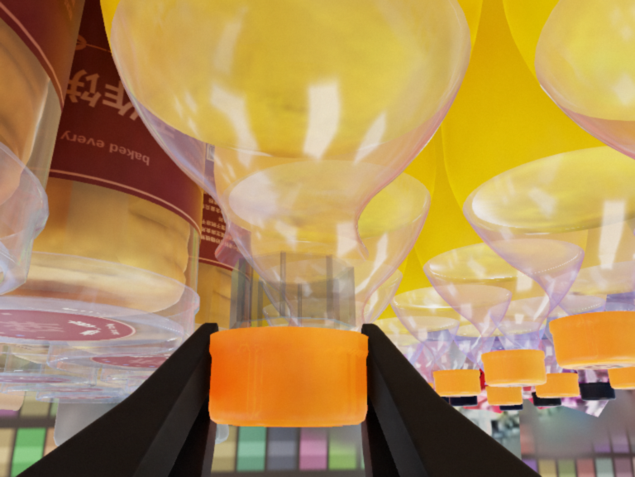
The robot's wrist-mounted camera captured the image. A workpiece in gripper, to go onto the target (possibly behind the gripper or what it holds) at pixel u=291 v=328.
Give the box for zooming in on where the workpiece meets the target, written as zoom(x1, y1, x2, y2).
zoom(150, 227, 400, 477)
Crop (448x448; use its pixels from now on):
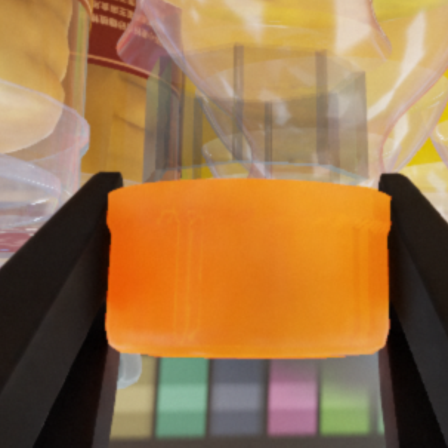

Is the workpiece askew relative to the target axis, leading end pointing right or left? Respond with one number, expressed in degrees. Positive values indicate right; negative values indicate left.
0.9

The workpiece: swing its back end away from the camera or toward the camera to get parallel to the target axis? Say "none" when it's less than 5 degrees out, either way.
none

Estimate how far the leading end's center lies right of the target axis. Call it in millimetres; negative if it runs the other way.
-0.4

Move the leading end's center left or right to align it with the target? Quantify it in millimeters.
0.4 mm right

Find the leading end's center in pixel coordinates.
(250, 200)

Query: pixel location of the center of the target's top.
(254, 182)

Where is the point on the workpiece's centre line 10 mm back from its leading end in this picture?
(248, 293)

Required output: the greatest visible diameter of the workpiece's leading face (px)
284

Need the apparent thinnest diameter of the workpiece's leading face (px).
38

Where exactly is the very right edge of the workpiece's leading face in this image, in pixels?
(391, 201)

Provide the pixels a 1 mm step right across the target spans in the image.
8.7

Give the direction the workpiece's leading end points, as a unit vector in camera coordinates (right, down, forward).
[0.01, -0.95, 0.31]

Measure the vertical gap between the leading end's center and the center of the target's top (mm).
2.4

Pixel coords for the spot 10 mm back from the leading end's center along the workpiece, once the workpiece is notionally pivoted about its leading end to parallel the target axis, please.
(250, 293)

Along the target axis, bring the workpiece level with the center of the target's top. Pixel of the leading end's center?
(250, 178)
